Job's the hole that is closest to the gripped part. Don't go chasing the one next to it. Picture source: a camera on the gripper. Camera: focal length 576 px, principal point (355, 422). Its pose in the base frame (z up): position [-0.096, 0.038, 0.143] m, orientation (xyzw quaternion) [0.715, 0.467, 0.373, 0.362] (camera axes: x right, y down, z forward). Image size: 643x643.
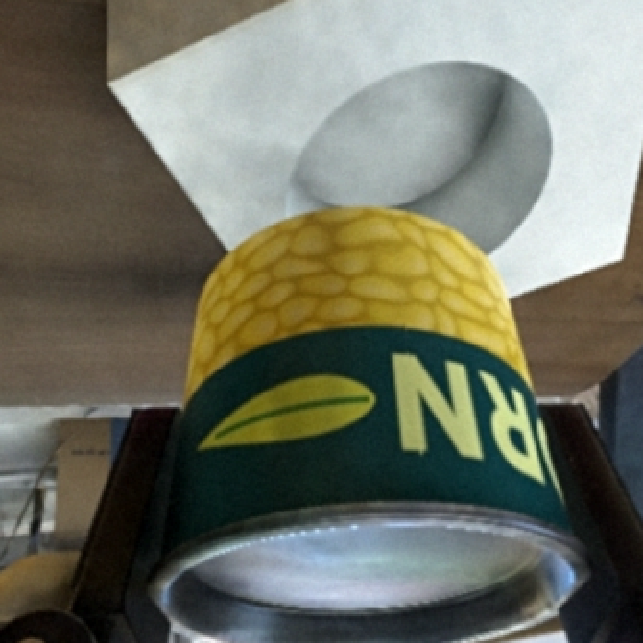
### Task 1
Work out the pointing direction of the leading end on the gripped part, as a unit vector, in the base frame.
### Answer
[0.15, 0.11, -0.98]
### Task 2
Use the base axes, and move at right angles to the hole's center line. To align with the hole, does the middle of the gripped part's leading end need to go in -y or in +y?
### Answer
+y
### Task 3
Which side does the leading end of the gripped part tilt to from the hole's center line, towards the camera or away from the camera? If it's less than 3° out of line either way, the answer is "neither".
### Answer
away
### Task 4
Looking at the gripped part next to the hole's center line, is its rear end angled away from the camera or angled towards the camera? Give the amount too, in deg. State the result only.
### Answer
8° towards
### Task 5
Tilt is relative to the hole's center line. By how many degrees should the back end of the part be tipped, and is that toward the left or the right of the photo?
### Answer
7°, toward the right.
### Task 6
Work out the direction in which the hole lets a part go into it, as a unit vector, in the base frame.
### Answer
[0.00, 0.00, -1.00]
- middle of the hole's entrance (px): (419, 199)
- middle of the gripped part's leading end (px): (353, 336)
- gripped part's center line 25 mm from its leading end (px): (359, 438)
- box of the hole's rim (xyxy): [286, 62, 552, 290]
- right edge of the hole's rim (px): (552, 152)
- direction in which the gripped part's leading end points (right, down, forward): [-0.04, -0.83, 0.56]
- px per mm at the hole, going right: 4.3
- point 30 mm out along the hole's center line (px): (453, 294)
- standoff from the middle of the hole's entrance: 3.60 cm
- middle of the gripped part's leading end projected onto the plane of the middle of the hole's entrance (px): (323, 215)
